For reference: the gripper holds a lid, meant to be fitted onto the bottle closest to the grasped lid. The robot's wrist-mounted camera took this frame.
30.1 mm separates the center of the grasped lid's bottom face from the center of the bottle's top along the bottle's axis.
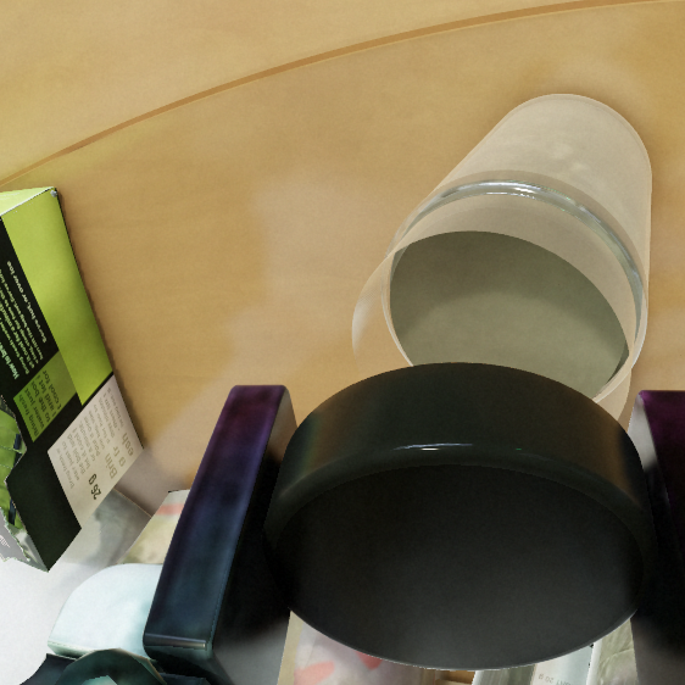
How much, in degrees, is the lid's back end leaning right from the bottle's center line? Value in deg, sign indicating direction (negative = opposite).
14
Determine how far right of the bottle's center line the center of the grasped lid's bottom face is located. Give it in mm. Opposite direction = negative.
4.0
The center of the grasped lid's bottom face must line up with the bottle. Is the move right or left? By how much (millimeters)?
left, 4.0 mm
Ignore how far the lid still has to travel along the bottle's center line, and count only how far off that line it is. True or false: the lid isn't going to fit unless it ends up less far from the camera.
True
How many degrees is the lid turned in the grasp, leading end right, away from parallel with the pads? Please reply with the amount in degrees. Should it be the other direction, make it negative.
1
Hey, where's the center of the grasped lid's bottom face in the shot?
[461, 505]
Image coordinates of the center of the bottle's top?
[504, 322]
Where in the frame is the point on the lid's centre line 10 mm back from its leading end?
[458, 572]
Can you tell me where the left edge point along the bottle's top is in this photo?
[391, 278]
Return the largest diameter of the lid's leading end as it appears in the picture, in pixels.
362 px
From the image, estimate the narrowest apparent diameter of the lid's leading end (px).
238 px
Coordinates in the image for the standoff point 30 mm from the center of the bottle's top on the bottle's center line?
[447, 452]
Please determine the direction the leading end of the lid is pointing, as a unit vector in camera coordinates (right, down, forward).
[0.07, -0.67, 0.74]
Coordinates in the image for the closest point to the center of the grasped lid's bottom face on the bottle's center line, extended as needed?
[447, 452]
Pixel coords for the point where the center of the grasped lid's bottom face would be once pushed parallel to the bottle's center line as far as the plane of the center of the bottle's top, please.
[513, 370]
